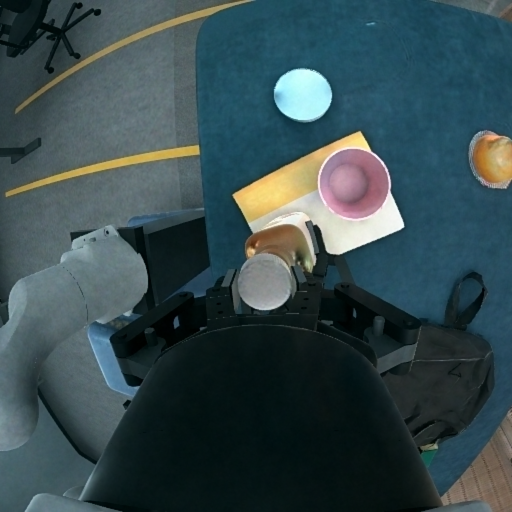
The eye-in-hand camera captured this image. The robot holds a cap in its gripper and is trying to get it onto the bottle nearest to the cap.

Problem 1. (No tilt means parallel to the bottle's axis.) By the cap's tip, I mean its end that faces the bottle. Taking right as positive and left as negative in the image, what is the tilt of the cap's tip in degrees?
-12.4°
